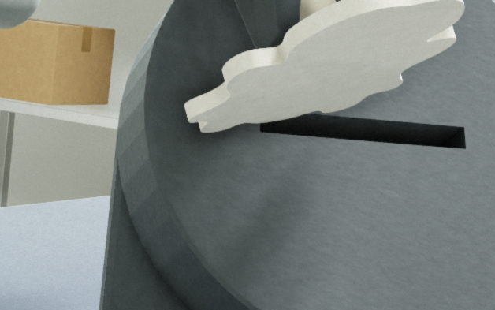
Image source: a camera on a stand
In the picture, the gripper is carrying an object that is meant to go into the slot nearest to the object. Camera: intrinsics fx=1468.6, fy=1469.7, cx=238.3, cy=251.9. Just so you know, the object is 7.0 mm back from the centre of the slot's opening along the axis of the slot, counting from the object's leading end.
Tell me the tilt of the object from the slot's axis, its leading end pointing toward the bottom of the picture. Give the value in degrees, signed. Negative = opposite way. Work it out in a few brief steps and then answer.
Leading end at [272, 114]
50 mm back along its center line: [370, 30]
If it were straight, that would be at [369, 20]
The difference has a component of 9.4 px toward the bottom of the picture
At about 5.13 px/mm, that's 9.4 / 5.13 = 1.8 mm
Its back end leans asin(1.8 / 50) = 2° that way, so its leading end points toward the top of the picture
=> -2
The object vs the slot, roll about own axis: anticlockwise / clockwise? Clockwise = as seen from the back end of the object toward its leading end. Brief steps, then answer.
Across its leading end, its midline runs from [270, 106] to [274, 121]
Matched to the slot, that would run from [272, 106] to [272, 122]
So it's rolled about 14° anticlockwise
=> Anticlockwise
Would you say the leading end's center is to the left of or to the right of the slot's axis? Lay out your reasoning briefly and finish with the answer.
Leading end at [272, 114], slot at [364, 129]
Gap along the axis ≈ 7.0 mm
Pushed straight in, it lands at [260, 125]
Its miss has a component of 104.9 px to the left
Scale that way ≈ 4.28 px/mm
Offset = 104.9 / 4.28 = 24.5 mm
=> Left
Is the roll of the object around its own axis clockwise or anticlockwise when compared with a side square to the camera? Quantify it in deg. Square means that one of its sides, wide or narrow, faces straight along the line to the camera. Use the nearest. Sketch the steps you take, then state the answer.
Across its leading end, its midline runs from [270, 106] to [274, 121]
Square to the camera, that would run from [267, 108] to [277, 120]
So it's rolled about 28° clockwise
=> Clockwise, 28°
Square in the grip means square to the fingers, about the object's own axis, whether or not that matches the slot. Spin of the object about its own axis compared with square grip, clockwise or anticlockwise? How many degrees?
Anticlockwise, 13°
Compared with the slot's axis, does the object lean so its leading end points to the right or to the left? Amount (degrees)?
0°
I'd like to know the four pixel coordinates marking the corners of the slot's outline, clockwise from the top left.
[259, 109], [464, 127], [465, 149], [260, 132]
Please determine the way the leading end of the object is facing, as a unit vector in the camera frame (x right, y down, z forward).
[-0.33, 0.22, 0.92]
